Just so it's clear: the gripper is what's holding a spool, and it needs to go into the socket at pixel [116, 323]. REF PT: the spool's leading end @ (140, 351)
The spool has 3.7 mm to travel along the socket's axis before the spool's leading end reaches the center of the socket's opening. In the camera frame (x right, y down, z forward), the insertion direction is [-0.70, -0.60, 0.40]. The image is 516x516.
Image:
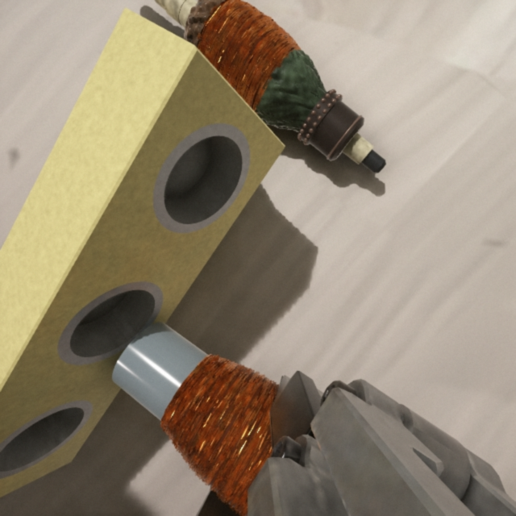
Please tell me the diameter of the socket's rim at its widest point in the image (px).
97 px

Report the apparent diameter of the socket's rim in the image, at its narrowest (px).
46 px

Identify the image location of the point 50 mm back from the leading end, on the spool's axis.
(258, 442)

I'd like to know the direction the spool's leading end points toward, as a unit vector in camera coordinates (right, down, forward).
[-0.83, -0.50, 0.24]

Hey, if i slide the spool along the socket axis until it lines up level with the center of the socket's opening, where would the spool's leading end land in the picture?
(135, 344)

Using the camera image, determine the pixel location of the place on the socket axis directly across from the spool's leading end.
(122, 332)

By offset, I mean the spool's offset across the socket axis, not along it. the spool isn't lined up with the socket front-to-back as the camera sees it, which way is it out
back, away from the camera

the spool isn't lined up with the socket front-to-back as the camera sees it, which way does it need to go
forward, toward the camera

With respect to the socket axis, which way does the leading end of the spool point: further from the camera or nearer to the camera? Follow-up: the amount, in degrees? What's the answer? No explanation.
nearer, 4°

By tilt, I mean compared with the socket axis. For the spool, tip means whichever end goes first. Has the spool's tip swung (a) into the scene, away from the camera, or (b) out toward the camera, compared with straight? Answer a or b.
b

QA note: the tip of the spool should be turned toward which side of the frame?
Right
